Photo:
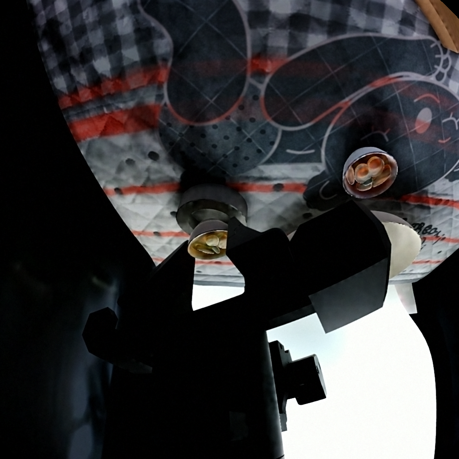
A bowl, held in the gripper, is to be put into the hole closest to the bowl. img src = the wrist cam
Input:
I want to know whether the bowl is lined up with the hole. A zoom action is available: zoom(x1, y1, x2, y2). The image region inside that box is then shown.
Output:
zoom(150, 160, 250, 260)
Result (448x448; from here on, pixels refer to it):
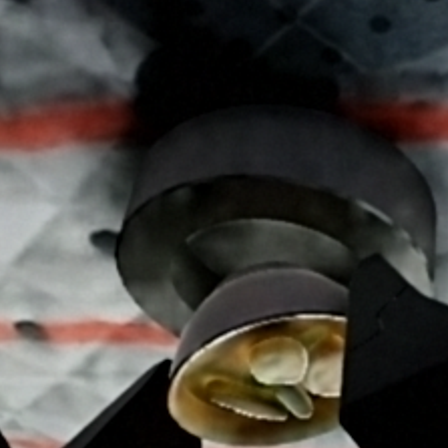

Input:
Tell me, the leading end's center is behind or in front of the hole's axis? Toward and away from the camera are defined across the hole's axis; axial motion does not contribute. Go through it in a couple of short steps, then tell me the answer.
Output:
Leading end at (265, 298), hole at (271, 286)
Gap along the axis ≈ 4.6 mm
Pushed straight in, it lands at (268, 278)
Its miss has a component of 7.0 px toward the viewer
Scale that way ≈ 3.02 px/mm
Offset = 7.0 / 3.02 = 2.3 mm
=> In front

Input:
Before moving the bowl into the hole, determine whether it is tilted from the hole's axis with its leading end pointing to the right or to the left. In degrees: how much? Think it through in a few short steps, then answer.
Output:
Leading end at (265, 298)
20 mm back along its center line: (284, 386)
If it were straight, that would be at (250, 389)
The difference has a component of 33.7 px to the right
At about 5.64 px/mm, that's 33.7 / 5.64 = 6.0 mm
Its tail end leans asin(6.0 / 20) = 17° that way, so its leading end points to the left
=> 17 degrees left

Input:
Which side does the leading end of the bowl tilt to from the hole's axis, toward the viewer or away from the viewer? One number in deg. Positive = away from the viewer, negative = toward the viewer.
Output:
5
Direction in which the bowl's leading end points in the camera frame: [-0.22, -0.79, 0.58]
